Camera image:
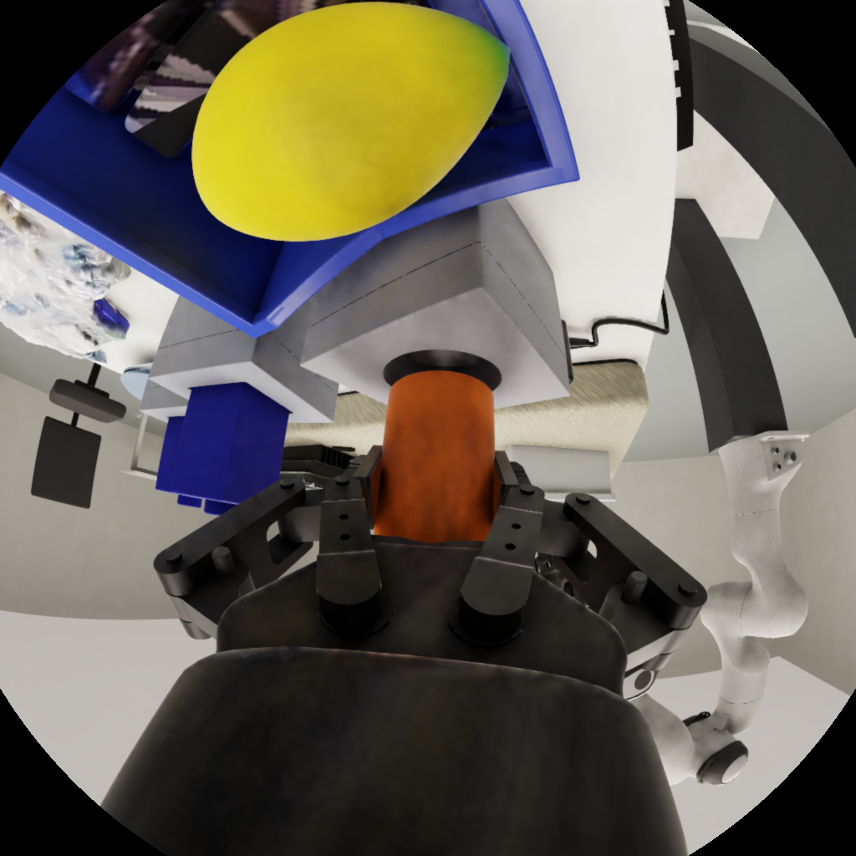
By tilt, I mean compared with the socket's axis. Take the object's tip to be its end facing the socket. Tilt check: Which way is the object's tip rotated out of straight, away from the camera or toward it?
The tip is rotated 6° away from the camera.
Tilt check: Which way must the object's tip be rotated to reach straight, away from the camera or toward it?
The tip must be rotated 6° toward the camera.
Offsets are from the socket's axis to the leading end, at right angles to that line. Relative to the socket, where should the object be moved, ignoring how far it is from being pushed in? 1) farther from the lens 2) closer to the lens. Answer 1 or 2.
2
